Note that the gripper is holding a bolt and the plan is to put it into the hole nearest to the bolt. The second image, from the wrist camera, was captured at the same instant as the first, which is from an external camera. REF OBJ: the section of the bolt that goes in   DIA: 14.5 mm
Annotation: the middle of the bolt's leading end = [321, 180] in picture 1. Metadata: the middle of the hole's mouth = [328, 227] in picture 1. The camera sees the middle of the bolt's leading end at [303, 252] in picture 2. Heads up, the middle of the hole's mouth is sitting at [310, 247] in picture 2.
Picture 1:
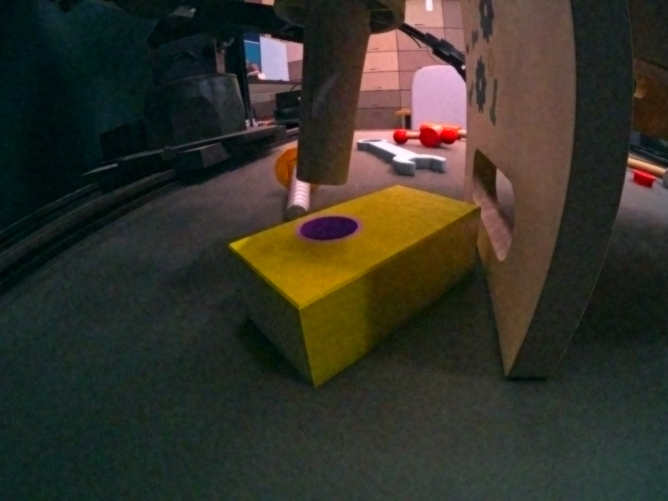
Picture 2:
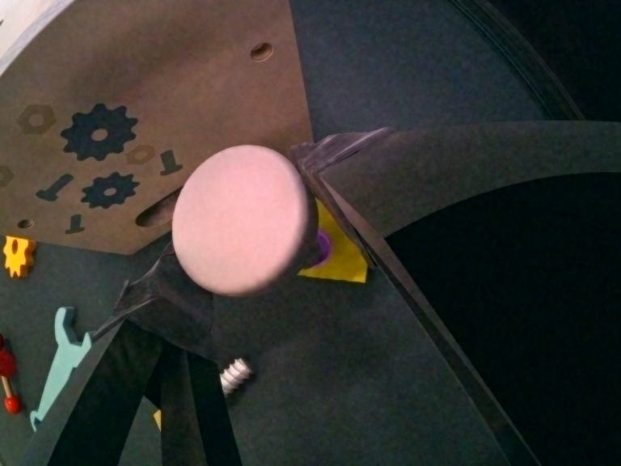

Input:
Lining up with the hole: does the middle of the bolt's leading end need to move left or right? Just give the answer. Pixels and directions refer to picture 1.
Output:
right
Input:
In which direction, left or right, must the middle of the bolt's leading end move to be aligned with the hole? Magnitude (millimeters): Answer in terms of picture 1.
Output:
right, 0.7 mm
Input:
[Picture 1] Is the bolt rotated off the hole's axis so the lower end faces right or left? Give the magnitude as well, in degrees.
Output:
left, 10 degrees
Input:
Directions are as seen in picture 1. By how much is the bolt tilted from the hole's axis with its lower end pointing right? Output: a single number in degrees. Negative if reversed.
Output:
-10
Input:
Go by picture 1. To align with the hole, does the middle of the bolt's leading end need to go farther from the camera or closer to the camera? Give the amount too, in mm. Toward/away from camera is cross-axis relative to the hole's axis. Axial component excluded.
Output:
closer, 3.5 mm
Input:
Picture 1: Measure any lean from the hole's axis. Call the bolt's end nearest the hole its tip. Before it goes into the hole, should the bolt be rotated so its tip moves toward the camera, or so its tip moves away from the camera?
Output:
It should be rotated so its tip moves away from the camera.
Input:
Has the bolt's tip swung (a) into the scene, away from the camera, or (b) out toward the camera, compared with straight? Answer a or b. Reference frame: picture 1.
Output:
b
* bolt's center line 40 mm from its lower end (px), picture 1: [336, 34]
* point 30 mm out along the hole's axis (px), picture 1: [318, 114]
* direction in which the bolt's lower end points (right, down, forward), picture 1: [-0.10, 0.92, 0.39]
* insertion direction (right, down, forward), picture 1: [0.08, 0.88, 0.47]
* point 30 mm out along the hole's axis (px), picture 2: [303, 238]
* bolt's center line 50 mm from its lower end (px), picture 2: [241, 220]
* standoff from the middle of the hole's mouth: 12.3 mm
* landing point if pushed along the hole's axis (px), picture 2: [306, 254]
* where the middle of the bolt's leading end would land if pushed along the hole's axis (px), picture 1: [325, 222]
